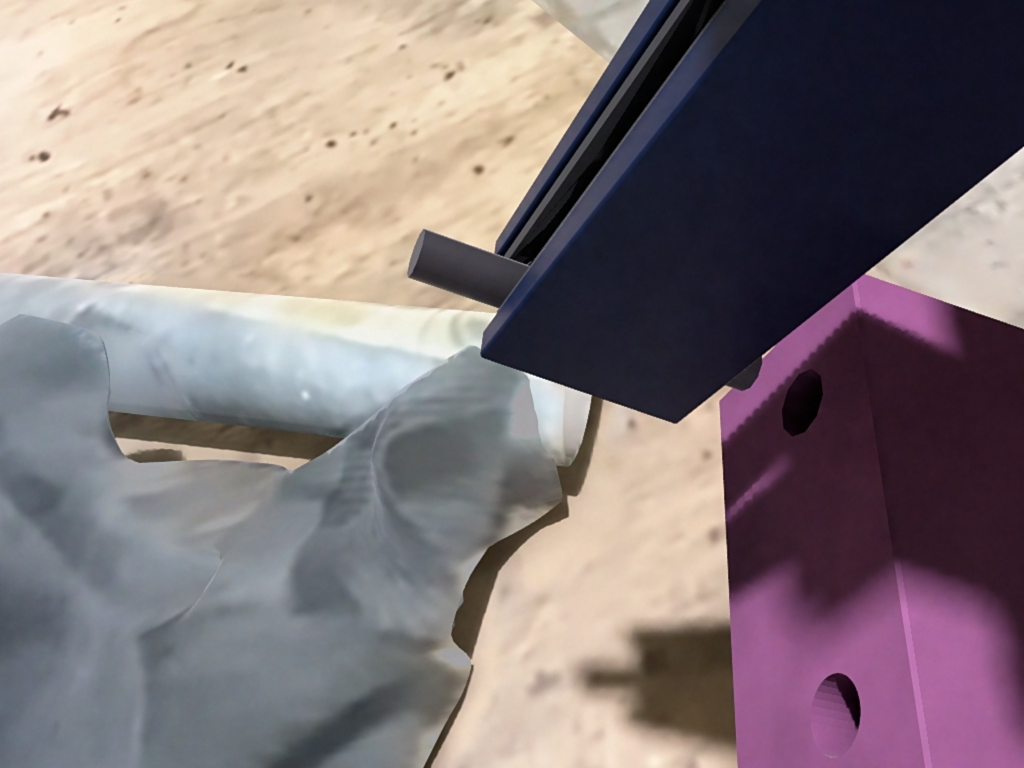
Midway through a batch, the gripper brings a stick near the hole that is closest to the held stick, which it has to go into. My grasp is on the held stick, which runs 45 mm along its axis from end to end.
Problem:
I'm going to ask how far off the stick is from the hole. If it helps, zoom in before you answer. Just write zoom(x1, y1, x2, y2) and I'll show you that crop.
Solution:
zoom(710, 310, 900, 500)
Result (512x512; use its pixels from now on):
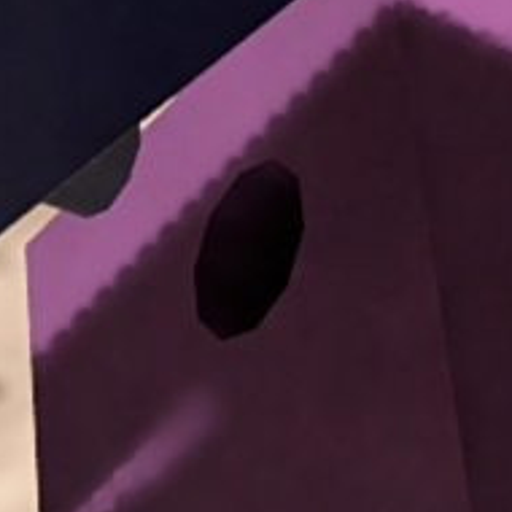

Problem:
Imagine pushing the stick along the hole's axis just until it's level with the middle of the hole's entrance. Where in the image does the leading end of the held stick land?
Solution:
(297,216)

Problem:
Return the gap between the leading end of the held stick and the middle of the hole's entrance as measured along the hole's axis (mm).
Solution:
10.5 mm

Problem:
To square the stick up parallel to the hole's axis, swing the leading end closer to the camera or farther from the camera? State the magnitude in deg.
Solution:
Closer, 1 deg

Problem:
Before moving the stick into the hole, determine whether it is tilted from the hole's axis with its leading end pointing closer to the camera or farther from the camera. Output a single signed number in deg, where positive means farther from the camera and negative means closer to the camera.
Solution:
1

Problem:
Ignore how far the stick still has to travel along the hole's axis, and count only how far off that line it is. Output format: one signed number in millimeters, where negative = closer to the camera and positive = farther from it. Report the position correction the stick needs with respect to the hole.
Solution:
3.5

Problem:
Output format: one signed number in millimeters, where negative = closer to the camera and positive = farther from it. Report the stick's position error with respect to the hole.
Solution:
-3.5

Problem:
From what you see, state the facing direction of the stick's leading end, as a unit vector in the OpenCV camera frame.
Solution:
[0.92, 0.29, 0.27]

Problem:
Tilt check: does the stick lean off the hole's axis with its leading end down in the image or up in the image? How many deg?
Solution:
Down, 2 deg

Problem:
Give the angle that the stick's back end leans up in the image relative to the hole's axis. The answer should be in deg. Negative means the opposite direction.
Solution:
2

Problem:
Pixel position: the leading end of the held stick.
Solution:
(105,158)

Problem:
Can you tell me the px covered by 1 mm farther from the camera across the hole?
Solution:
10.5

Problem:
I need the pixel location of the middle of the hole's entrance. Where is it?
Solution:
(247,249)

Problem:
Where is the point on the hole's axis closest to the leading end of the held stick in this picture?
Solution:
(60,193)
